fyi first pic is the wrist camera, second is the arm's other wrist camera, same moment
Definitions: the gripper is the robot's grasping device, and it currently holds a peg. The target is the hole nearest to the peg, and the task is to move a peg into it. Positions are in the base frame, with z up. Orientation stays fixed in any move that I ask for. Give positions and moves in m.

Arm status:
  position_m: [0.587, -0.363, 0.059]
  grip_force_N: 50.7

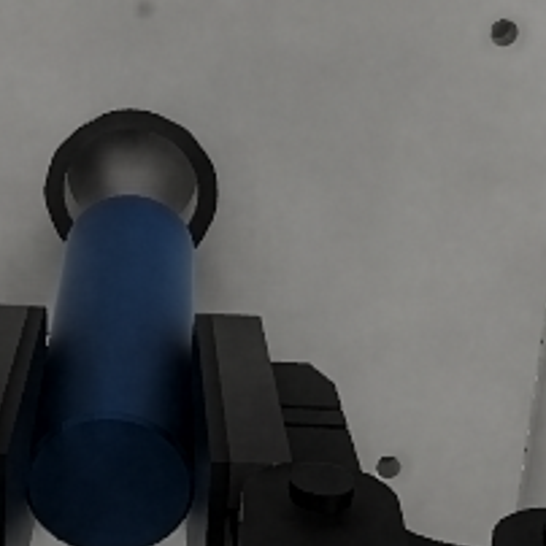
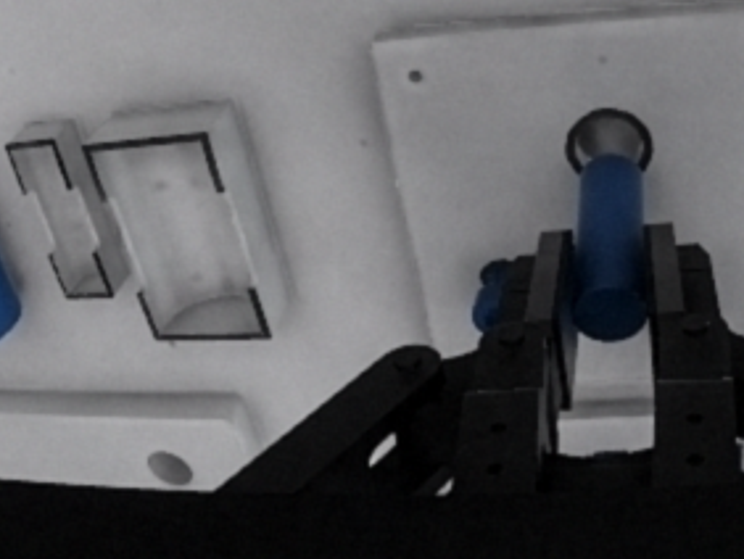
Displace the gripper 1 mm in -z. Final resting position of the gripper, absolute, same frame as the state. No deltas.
[0.587, -0.363, 0.058]
